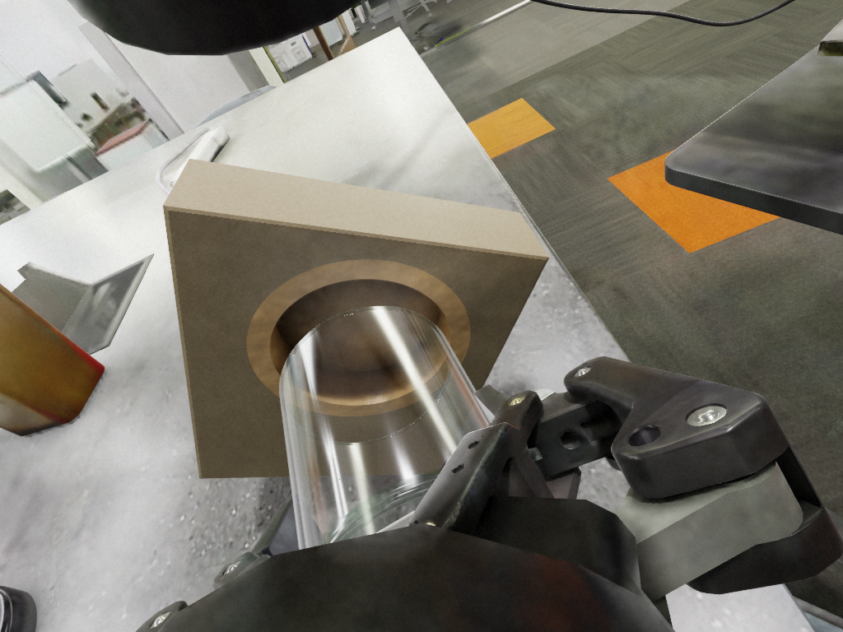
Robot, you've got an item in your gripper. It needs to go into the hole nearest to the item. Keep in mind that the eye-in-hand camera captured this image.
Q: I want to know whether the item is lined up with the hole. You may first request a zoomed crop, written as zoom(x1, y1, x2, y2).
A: zoom(120, 150, 570, 600)
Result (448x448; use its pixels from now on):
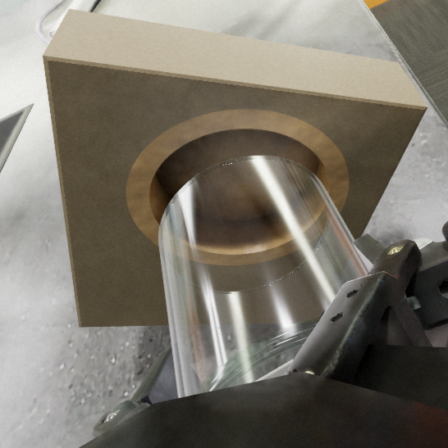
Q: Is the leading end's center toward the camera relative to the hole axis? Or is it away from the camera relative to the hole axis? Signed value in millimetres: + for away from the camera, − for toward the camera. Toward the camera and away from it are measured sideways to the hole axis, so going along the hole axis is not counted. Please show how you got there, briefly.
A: Leading end at (248, 229), hole at (242, 199)
Gap along the axis ≈ 8.9 mm
Pushed straight in, it lands at (247, 215)
Its miss has a component of 15.7 px away from the camera
Scale that way ≈ 1.43 px/mm
Offset = 15.7 / 1.43 = 11.0 mm
=> 11.0
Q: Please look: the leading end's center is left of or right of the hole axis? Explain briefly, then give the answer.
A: Leading end at (248, 229), hole at (242, 199)
Gap along the axis ≈ 8.9 mm
Pushed straight in, it lands at (247, 215)
Its miss has a component of 3.3 px right
Scale that way ≈ 2.12 px/mm
Offset = 3.3 / 2.12 = 1.6 mm
=> Right
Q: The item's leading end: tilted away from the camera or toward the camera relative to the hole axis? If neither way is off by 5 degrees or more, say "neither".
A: Away
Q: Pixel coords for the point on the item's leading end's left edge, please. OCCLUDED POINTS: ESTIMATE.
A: (159, 247)
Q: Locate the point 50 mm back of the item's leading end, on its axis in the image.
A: (277, 311)
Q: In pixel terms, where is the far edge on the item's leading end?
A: (256, 288)
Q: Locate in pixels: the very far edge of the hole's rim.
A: (247, 253)
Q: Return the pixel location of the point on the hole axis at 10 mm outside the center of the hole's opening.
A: (244, 215)
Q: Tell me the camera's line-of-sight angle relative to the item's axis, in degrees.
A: 41 degrees
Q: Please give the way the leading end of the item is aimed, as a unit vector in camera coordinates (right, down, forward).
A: [-0.31, -0.51, 0.80]
